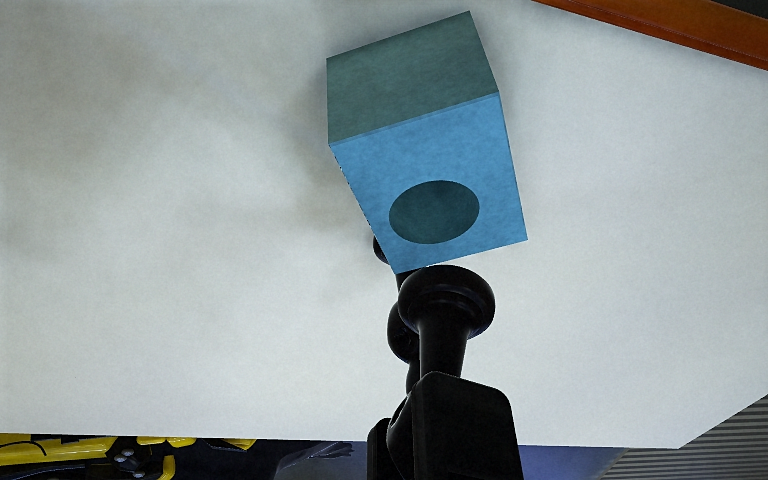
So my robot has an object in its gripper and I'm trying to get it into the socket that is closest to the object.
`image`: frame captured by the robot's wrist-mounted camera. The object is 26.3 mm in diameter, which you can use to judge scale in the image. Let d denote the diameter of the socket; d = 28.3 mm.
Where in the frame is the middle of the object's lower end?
(446, 296)
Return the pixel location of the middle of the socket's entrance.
(434, 214)
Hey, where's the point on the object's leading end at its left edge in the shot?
(400, 298)
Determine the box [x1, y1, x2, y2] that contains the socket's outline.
[388, 180, 479, 243]
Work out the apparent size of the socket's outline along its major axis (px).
91 px
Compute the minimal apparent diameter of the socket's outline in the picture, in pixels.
62 px
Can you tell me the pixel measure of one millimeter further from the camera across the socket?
2.2
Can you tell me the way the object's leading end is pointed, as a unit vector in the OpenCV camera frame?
[0.14, -0.67, 0.73]
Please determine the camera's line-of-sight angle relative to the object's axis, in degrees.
48°
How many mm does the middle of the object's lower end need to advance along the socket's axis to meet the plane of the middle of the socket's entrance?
31.6 mm
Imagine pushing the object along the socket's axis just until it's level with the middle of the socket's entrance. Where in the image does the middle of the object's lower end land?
(431, 213)
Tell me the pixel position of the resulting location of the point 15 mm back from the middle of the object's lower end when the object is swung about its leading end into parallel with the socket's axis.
(455, 344)
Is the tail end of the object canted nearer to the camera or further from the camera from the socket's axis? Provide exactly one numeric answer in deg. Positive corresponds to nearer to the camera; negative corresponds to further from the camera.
+9
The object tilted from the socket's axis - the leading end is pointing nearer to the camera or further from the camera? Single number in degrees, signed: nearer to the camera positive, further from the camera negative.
-9
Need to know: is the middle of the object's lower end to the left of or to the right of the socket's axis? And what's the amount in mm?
left, 0.8 mm
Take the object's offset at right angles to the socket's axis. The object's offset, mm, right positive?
-0.8 mm
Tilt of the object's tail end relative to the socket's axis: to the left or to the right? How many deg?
left, 11°
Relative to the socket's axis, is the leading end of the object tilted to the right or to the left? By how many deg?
right, 11°
